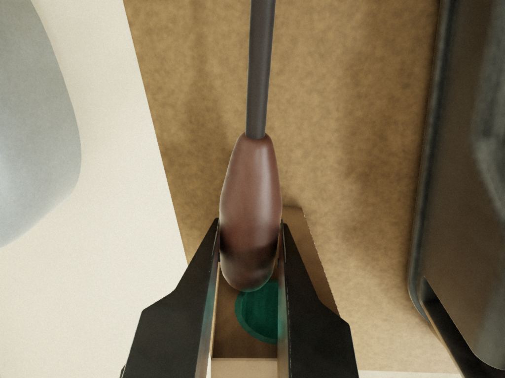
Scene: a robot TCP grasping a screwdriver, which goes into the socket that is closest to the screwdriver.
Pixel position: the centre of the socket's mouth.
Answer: [276, 308]
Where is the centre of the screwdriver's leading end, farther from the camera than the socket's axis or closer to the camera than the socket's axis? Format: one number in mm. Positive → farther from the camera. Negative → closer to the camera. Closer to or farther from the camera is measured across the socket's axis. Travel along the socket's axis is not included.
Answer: 9.1
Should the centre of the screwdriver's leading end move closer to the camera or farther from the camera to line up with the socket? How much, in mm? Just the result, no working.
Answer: Closer, 9.1 mm
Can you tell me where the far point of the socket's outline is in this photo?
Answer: [277, 282]
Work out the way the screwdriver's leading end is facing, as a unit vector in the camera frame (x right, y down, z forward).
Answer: [-0.05, 0.80, 0.59]
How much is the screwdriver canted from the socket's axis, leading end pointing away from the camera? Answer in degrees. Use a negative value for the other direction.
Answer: 10
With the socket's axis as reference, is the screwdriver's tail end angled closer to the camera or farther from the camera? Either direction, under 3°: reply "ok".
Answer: Closer
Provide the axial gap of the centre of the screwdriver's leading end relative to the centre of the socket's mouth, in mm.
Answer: 2.2 mm
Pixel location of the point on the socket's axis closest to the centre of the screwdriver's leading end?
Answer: [276, 302]
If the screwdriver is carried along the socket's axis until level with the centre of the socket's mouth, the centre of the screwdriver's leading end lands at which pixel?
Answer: [246, 282]
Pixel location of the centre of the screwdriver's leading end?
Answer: [246, 277]
